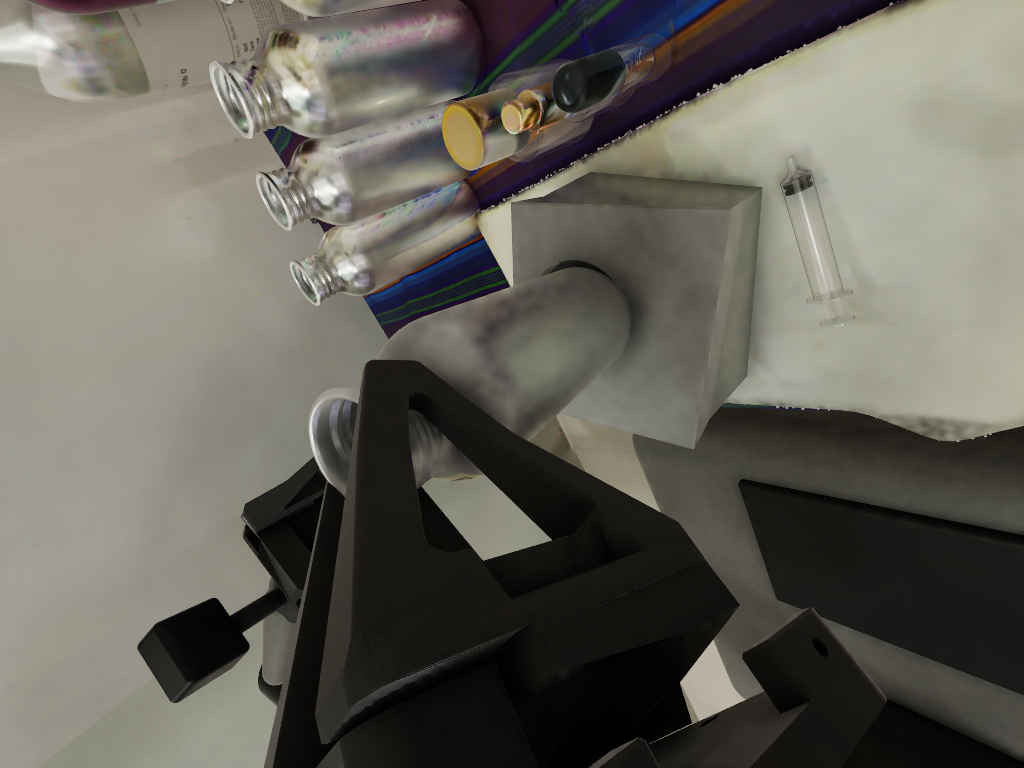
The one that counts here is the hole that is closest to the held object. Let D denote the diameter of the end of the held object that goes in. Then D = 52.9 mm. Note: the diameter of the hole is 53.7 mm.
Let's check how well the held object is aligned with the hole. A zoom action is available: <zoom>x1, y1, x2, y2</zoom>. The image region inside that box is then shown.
<zoom>300, 150, 700, 550</zoom>
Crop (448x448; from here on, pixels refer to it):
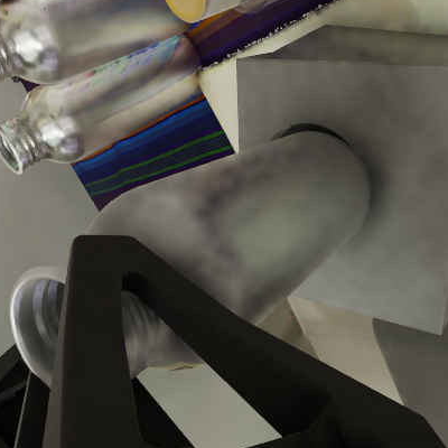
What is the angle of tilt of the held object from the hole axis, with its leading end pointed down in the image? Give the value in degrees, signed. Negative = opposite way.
4
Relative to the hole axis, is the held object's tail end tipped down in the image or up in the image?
up
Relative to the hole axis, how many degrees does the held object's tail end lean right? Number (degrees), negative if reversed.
3
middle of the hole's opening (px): (308, 182)
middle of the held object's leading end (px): (313, 190)
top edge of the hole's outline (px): (312, 123)
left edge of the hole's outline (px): (258, 172)
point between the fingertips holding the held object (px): (82, 287)
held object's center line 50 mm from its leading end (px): (264, 221)
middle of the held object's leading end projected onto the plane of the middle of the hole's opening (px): (321, 185)
